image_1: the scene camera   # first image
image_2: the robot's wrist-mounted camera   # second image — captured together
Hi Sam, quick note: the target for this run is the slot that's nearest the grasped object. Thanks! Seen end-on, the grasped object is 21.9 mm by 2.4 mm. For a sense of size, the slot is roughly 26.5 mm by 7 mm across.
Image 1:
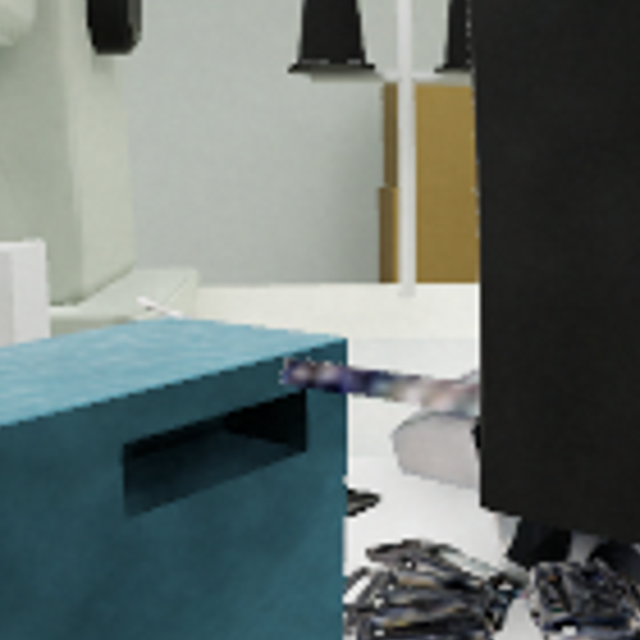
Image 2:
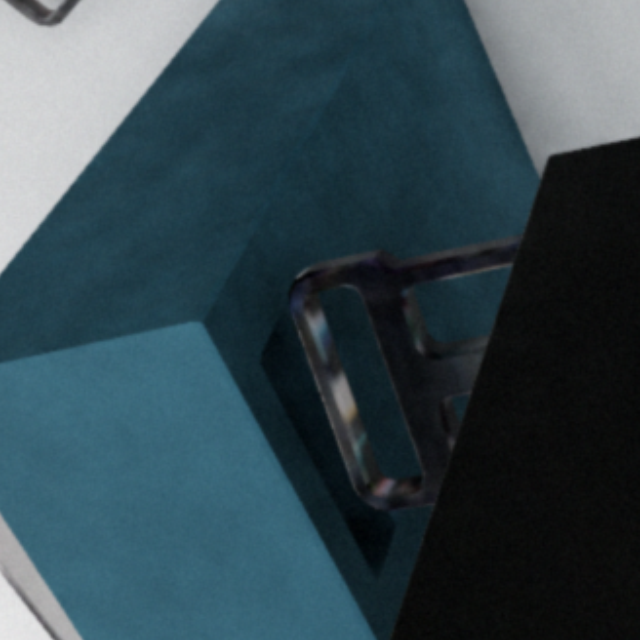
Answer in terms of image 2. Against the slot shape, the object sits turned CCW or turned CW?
CW

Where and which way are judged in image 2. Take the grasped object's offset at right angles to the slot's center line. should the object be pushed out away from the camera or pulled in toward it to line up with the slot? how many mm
pushed out away from the camera, 11 mm

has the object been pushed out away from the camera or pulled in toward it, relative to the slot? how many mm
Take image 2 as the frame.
pulled in toward the camera, 11 mm

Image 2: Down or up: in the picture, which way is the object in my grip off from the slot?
up

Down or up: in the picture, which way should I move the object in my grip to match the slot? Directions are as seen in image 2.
down

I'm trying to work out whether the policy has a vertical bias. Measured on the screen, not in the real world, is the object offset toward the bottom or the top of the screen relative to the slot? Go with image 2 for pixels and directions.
Top
